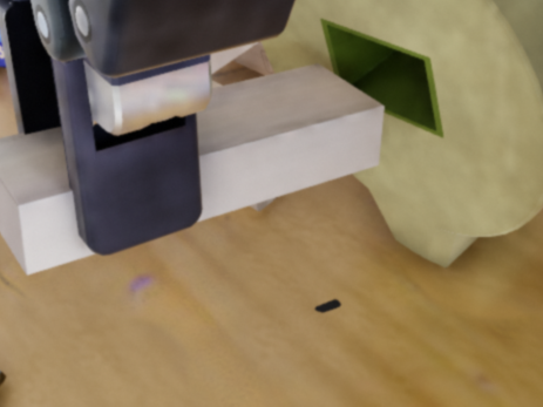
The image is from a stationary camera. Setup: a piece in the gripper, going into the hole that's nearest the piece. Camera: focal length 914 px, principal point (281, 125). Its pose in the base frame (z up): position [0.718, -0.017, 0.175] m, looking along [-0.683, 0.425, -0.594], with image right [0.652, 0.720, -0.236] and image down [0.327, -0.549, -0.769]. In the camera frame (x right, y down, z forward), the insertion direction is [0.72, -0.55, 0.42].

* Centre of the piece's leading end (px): (347, 112)
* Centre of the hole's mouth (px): (380, 76)
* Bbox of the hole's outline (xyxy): [326, 24, 436, 131]
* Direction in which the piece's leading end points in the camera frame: [0.84, -0.23, 0.49]
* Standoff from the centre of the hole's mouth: 11 mm
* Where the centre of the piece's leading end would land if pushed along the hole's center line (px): (382, 85)

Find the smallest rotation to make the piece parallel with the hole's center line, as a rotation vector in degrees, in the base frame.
[18, 0, 8]

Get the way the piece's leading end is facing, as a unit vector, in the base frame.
[0.14, 0.94, -0.31]

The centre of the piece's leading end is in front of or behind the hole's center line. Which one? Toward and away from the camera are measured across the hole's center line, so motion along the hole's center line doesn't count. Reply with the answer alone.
Behind

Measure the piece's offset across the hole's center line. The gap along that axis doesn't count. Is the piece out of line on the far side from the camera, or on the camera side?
On the far side from the camera, 2 mm.

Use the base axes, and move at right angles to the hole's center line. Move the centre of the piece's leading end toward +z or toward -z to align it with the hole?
+z

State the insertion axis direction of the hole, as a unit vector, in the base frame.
[0.00, 1.00, 0.00]

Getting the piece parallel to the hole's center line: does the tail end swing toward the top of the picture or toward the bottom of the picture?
Down

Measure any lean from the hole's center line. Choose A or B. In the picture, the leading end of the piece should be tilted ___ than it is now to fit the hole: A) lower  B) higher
B

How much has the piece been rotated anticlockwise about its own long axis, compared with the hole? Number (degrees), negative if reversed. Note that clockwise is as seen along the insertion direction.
-2

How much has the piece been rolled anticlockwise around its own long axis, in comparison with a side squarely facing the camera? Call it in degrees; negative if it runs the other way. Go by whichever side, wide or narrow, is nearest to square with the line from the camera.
-33
